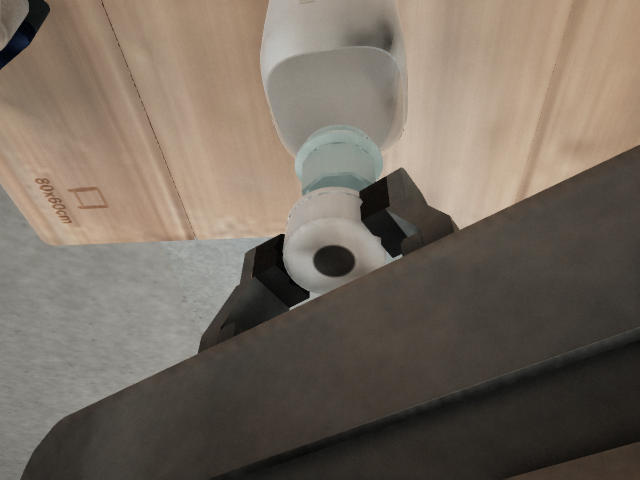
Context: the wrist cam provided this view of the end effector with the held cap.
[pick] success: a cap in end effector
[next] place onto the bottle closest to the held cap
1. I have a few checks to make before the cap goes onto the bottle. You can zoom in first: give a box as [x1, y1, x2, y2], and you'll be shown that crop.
[260, 140, 420, 300]
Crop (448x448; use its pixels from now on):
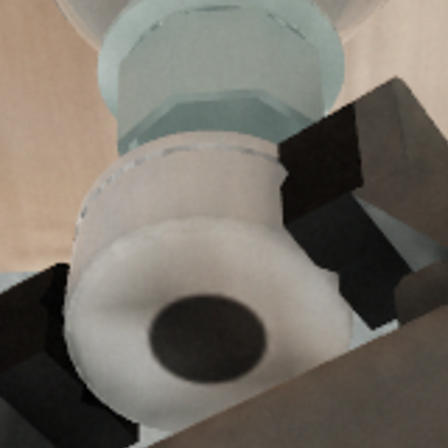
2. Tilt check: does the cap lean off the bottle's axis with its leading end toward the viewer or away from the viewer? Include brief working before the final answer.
If it were straight, the cap would be seen about 49° from end-on
It's seen about 38° from end-on
Its tail end leans 49 - 38 = 11° toward the viewer, so its leading end points away from the viewer
Answer: Away
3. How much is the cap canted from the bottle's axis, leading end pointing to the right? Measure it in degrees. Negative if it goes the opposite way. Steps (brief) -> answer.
Leading end at [211, 242]
10 mm back along its center line: [209, 296]
If it were straight, that would be at [212, 309]
The difference has a component of 2.9 px to the left
At about 8.93 px/mm, that's 2.9 / 8.93 = 0.3 mm
Its tail end leans asin(0.3 / 10) = 2° that way, so its leading end points to the right
Answer: 2
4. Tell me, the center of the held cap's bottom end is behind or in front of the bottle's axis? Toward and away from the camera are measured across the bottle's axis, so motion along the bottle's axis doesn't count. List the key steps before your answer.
Leading end at [211, 242], bottle at [223, 166]
Gap along the axis ≈ 9.6 mm
Pushed straight on, it lands at [209, 181]
Its miss has a component of 15.4 px away from the viewer
Scale that way ≈ 5.72 px/mm
Offset = 15.4 / 5.72 = 2.7 mm
Answer: Behind
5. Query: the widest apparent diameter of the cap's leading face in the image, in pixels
271 px
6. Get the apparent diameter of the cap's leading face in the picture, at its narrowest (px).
215 px
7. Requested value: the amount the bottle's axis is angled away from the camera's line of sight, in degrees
47°
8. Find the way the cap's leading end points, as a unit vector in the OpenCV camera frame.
[0.04, -0.63, 0.78]
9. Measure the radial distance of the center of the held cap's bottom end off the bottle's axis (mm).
3.2 mm
